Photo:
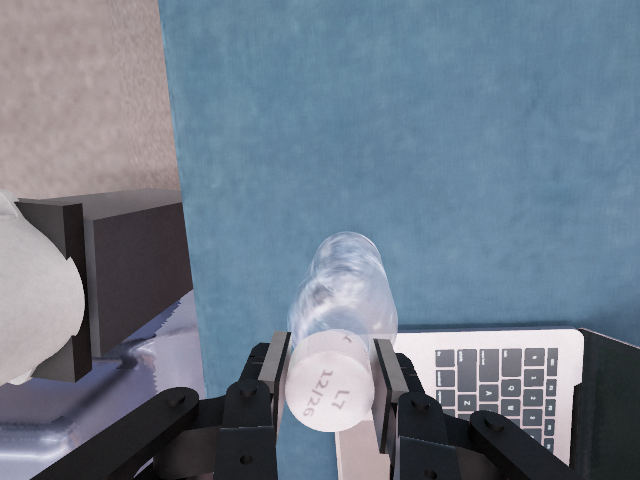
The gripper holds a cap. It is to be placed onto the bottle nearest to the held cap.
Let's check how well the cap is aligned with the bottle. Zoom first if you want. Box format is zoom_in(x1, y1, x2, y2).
zoom_in(250, 290, 380, 420)
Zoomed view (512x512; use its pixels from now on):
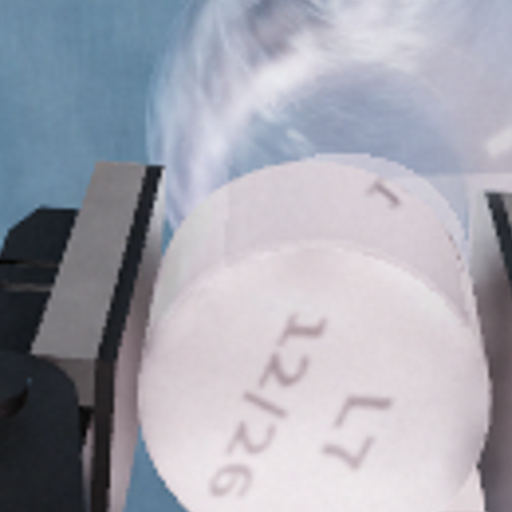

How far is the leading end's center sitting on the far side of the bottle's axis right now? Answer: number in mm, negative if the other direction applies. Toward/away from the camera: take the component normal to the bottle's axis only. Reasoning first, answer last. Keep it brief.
Leading end at (312, 310), bottle at (348, 265)
Gap along the axis ≈ 10.7 mm
Pushed straight on, it lands at (321, 257)
Its miss has a component of 3.8 px closer to the camera
Scale that way ≈ 8.53 px/mm
Offset = 3.8 / 8.53 = 0.4 mm
Answer: -0.4

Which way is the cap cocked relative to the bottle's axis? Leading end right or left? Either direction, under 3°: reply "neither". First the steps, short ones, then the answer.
Leading end at (312, 310)
10 mm back along its center line: (312, 366)
If it were straight, that would be at (304, 366)
The difference has a component of 8.0 px right
At about 10.71 px/mm, that's 8.0 / 10.71 = 0.7 mm
Its tail end leans asin(0.7 / 10) = 4° that way, so its leading end points left
Answer: left

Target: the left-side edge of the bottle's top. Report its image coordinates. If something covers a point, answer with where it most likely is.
(227, 246)

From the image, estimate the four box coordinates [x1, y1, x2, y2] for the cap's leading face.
[153, 160, 473, 453]

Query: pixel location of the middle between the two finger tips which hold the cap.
(315, 296)

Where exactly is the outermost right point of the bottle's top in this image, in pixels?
(470, 284)

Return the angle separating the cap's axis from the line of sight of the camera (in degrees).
30

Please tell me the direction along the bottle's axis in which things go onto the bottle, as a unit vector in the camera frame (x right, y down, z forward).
[0.11, -0.19, 0.98]

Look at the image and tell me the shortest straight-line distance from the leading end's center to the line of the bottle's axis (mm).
3.0
